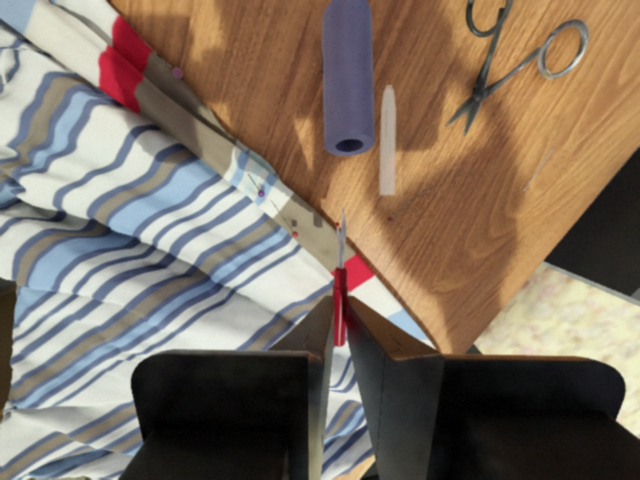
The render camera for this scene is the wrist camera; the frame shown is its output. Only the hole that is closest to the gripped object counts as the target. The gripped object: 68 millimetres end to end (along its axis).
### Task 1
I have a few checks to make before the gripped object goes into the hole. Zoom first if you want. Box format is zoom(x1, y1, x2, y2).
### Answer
zoom(250, 120, 420, 290)
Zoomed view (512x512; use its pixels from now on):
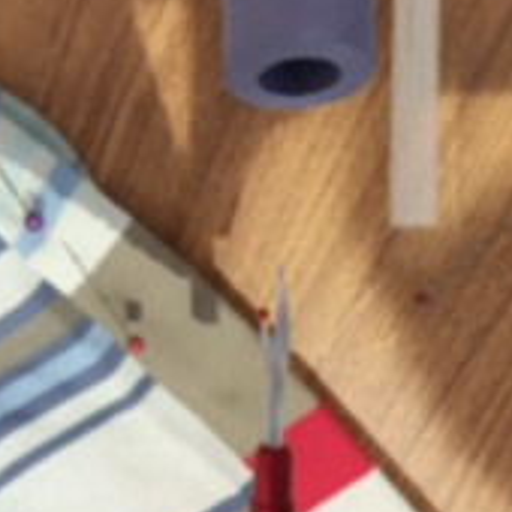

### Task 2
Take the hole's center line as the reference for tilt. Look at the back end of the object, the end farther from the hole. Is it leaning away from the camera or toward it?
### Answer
Away

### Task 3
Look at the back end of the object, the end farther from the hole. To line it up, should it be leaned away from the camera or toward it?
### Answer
Toward it

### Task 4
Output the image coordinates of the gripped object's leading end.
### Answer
x=280, y=262

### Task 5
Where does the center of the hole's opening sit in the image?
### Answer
x=298, y=78

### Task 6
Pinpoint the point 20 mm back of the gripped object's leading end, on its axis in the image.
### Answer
x=276, y=396

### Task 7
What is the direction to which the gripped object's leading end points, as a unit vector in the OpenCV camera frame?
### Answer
[0.01, -0.97, -0.23]

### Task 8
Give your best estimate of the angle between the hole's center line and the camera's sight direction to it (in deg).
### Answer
65 deg

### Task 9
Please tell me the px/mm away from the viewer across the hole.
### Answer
3.2

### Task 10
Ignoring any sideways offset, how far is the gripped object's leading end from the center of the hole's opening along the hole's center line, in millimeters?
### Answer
26 mm

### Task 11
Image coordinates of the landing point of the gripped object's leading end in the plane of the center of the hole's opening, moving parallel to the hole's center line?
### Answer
x=276, y=85
